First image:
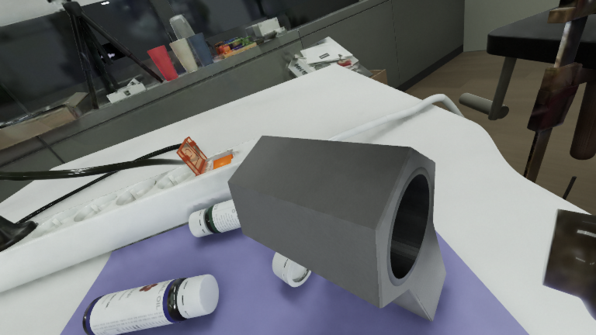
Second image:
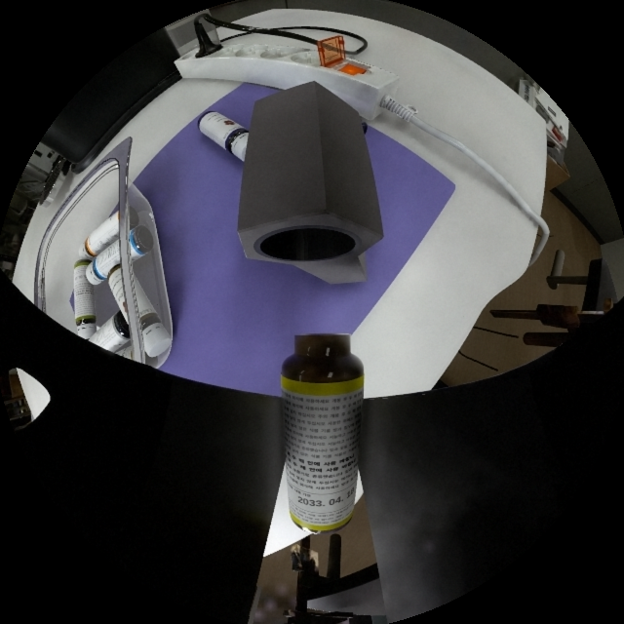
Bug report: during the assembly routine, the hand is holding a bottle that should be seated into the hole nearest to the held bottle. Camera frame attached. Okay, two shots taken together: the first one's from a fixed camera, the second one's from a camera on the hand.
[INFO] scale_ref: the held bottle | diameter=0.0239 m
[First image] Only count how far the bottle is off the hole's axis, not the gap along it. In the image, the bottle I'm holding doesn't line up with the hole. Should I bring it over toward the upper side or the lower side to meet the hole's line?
lower
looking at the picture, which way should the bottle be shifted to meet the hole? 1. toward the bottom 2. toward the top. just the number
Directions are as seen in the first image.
1
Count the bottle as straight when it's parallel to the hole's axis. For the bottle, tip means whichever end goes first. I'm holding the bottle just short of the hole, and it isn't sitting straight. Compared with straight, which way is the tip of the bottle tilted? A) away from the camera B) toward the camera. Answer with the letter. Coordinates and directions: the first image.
A
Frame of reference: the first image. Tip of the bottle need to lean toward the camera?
Yes
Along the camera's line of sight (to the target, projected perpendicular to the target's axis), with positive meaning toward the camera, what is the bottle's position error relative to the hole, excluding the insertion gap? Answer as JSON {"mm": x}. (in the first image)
{"mm": -0.8}
